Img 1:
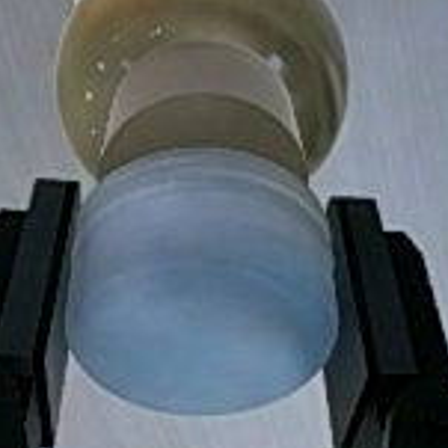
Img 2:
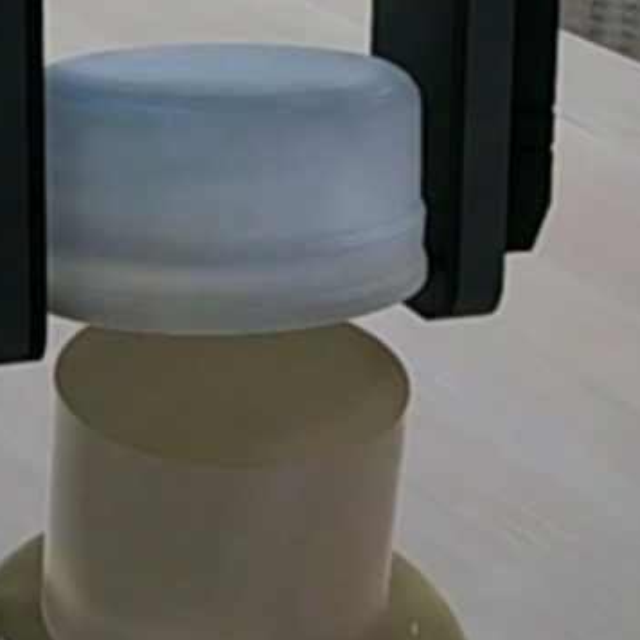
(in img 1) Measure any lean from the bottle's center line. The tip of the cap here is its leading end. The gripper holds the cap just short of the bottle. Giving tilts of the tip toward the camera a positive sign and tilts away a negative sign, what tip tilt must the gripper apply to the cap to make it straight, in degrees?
-12°

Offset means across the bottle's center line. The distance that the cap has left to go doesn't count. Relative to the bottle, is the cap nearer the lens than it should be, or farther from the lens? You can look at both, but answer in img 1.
Farther
